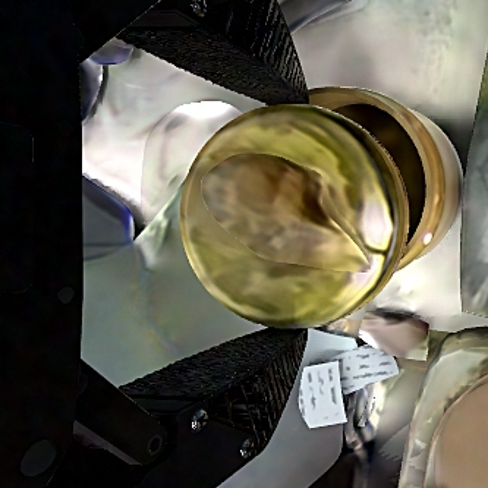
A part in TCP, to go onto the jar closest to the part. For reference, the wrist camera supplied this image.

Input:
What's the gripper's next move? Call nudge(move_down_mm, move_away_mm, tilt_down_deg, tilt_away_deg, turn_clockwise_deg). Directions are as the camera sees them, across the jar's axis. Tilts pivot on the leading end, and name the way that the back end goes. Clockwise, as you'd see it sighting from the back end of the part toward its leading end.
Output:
nudge(-10.0, -10.9, 6, 1, 0)
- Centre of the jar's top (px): (333, 187)
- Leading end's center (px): (301, 217)
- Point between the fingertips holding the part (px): (313, 217)
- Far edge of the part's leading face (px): (197, 230)
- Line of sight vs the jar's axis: 23 degrees
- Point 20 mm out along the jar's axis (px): (311, 188)
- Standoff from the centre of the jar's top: 8 mm
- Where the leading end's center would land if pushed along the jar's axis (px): (311, 215)
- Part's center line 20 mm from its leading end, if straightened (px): (274, 222)
